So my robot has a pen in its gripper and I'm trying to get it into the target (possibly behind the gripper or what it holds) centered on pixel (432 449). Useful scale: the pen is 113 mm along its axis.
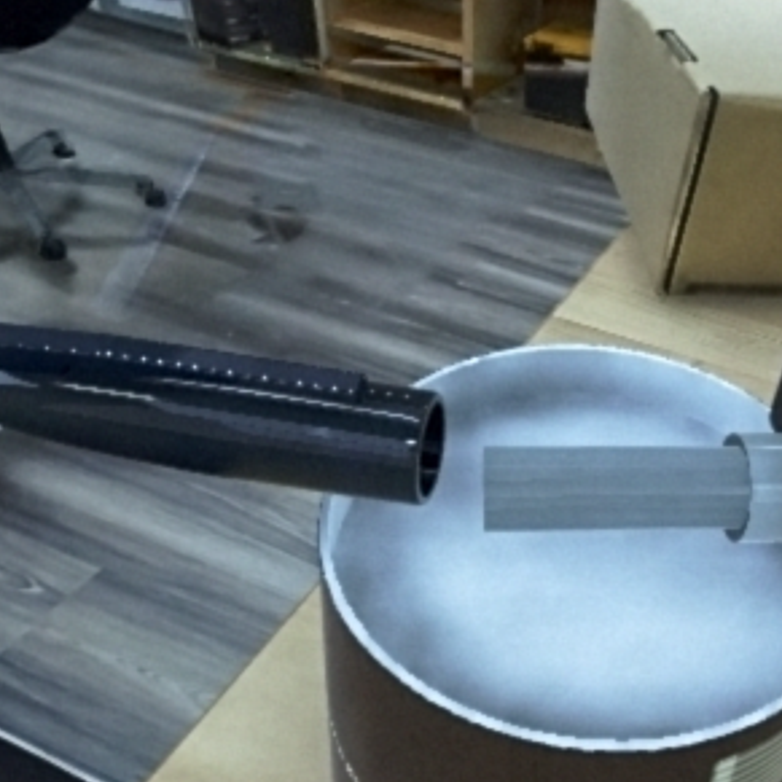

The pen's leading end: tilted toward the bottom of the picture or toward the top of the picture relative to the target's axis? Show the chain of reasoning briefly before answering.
Leading end at [484, 489]
20 mm back along its center line: [672, 488]
If it were straight, that would be at [674, 518]
The difference has a component of 29.5 px toward the top of the picture
At about 9.5 px/mm, that's 29.5 / 9.5 = 3.1 mm
Its back end leans asin(3.1 / 20) = 9° that way, so its leading end points toward the bottom of the picture
=> down

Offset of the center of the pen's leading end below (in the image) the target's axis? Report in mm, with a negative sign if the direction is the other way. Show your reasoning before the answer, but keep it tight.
Leading end at [484, 489], target at [432, 449]
Gap along the axis ≈ 6.3 mm
Pushed straight in, it lands at [423, 480]
Its miss has a component of 32.1 px toward the bottom of the picture
Scale that way ≈ 9.52 px/mm
Offset = 32.1 / 9.52 = 3.4 mm
=> +3.4

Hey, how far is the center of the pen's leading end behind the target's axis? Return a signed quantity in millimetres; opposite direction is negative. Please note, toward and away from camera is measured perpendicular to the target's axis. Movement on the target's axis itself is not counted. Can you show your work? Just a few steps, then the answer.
Leading end at [484, 489], target at [432, 449]
Gap along the axis ≈ 6.3 mm
Pushed straight in, it lands at [423, 480]
Its miss has a component of 3.4 px toward the viewer
Scale that way ≈ 2.17 px/mm
Offset = 3.4 / 2.17 = 1.6 mm
=> -1.6

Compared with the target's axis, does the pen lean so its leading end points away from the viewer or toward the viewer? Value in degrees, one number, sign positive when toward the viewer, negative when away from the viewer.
+8
